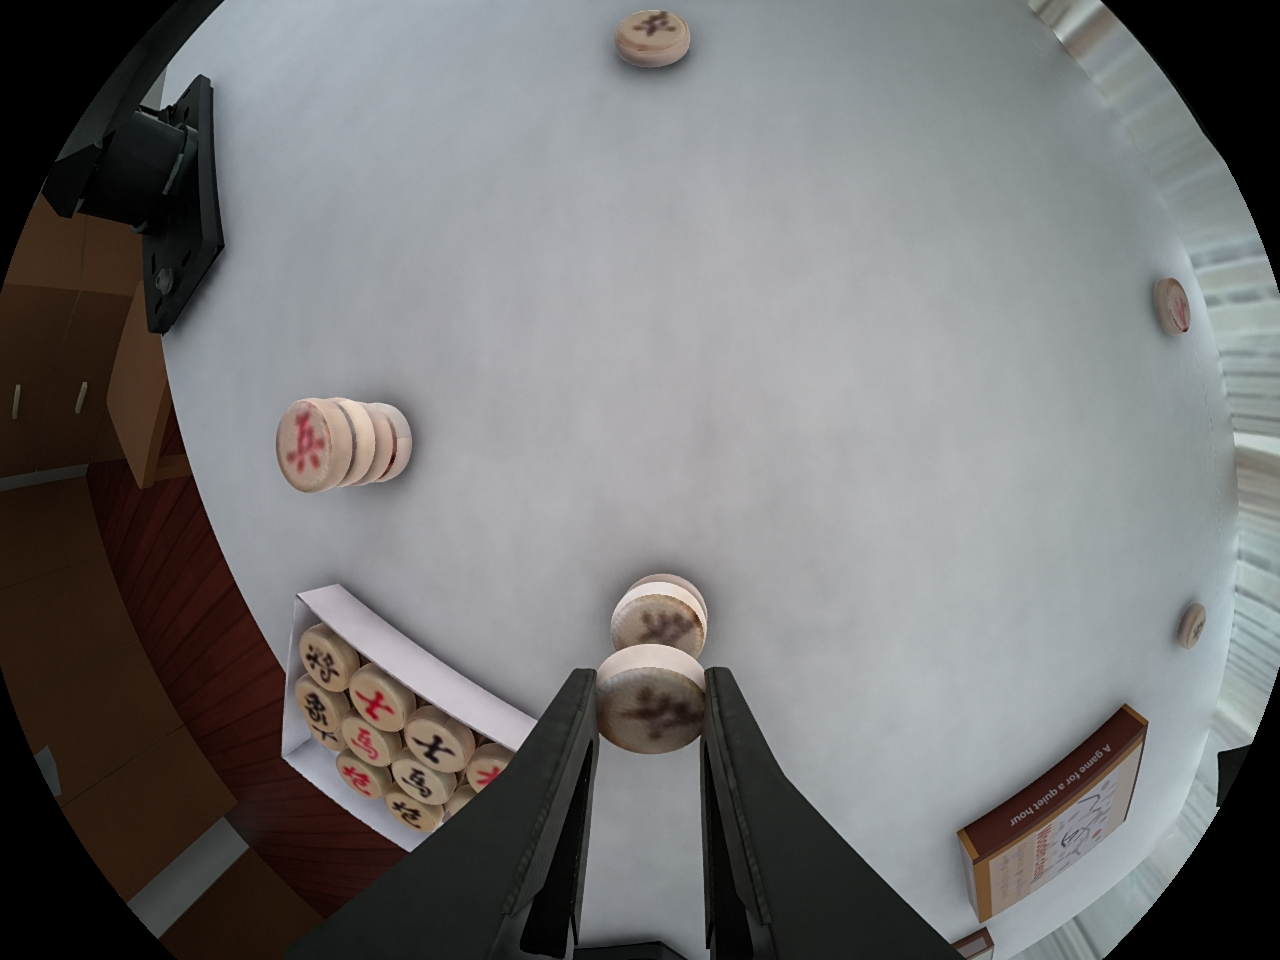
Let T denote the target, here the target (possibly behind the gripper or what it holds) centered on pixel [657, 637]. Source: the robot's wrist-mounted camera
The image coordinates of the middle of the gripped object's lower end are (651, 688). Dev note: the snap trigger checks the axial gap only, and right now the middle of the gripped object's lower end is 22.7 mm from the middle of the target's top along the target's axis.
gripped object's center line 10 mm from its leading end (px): (649, 716)
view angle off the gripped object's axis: 37 deg
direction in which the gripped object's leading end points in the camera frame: [0.05, -0.20, 0.98]
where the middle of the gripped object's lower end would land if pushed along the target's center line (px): (658, 642)
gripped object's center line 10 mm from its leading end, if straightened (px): (647, 713)

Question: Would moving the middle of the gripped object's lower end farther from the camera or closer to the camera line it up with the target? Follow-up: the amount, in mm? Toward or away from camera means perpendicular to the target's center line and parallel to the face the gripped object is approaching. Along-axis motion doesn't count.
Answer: closer, 1.7 mm

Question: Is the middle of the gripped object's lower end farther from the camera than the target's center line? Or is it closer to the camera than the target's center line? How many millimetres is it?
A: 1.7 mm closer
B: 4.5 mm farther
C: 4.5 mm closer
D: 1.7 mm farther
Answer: D

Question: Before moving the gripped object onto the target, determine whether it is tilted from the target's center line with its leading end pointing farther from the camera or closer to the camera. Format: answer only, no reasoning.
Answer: closer

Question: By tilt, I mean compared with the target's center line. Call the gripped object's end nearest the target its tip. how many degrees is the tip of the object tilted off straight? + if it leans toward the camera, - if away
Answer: +3°

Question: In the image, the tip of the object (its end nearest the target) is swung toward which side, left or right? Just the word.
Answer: left

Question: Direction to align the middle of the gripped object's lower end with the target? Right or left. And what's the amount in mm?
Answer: left, 0.4 mm
